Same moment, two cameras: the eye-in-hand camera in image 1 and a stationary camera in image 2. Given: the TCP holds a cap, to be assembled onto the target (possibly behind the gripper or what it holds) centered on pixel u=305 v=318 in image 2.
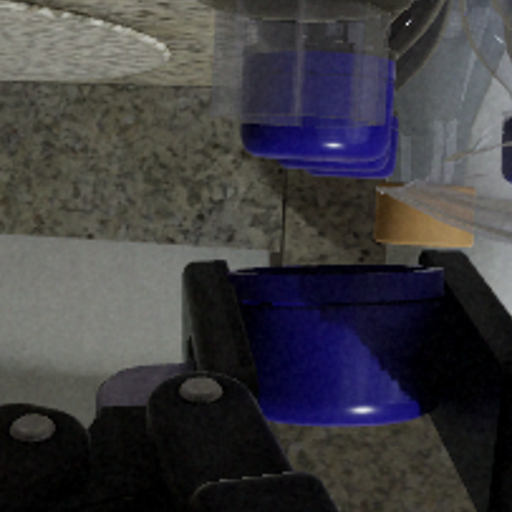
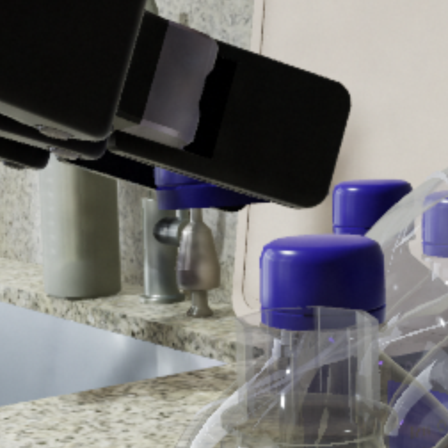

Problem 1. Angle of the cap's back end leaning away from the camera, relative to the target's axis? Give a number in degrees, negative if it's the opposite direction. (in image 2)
3

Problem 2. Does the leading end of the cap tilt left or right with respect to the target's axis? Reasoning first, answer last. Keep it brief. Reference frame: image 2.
Leading end at (243, 201)
10 mm back along its center line: (238, 145)
If it were straight, that would be at (241, 145)
The difference has a component of 2.9 px left
At about 5.64 px/mm, that's 2.9 / 5.64 = 0.5 mm
Its back end leans asin(0.5 / 10) = 3° that way, so its leading end points right
Final answer: right
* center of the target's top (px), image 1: (296, 120)
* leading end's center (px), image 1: (331, 269)
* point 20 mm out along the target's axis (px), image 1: (289, 254)
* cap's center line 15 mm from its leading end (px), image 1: (333, 375)
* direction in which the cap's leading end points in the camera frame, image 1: [-0.02, -1.00, 0.01]
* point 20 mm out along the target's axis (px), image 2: (302, 207)
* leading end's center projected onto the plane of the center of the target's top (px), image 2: (247, 319)
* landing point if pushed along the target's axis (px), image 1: (339, 118)
